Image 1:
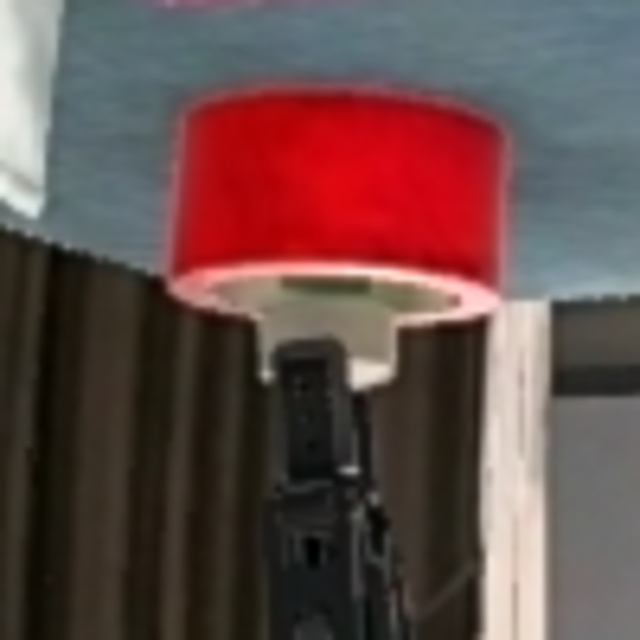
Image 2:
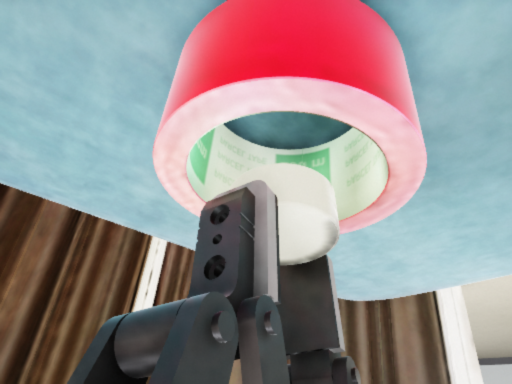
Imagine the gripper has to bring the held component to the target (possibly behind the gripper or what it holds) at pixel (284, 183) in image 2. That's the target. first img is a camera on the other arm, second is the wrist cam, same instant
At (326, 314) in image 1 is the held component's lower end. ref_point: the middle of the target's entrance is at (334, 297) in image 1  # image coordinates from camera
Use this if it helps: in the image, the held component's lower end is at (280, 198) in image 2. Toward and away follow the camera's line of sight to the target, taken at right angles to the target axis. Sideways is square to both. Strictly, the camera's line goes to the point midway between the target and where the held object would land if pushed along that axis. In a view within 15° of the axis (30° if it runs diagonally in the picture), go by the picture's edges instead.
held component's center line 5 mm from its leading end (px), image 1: (326, 331)
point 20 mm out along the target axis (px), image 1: (331, 367)
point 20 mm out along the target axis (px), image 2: (282, 231)
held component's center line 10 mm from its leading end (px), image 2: (281, 220)
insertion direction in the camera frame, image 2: [0.08, -0.84, 0.53]
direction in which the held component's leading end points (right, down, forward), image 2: [0.03, -0.78, 0.63]
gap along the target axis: 4.7 mm
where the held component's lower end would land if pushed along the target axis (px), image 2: (281, 188)
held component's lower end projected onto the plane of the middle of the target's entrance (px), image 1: (327, 298)
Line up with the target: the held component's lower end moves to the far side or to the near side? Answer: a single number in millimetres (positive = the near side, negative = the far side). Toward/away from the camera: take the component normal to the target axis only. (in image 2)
3.2
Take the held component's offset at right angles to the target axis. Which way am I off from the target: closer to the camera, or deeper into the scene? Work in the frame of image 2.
Deeper into the scene.
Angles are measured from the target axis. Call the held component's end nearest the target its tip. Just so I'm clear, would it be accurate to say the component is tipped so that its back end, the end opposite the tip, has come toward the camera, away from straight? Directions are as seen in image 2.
Yes
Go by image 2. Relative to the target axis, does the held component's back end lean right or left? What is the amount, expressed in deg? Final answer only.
3° right
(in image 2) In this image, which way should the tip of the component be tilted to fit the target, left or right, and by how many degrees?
Right, 3 degrees
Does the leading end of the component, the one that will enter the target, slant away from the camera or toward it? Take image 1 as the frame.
away
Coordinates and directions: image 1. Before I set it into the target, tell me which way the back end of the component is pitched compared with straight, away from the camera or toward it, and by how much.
Toward the camera by 5°
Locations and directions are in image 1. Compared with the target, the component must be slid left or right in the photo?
Right
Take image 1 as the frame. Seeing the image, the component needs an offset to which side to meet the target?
The right
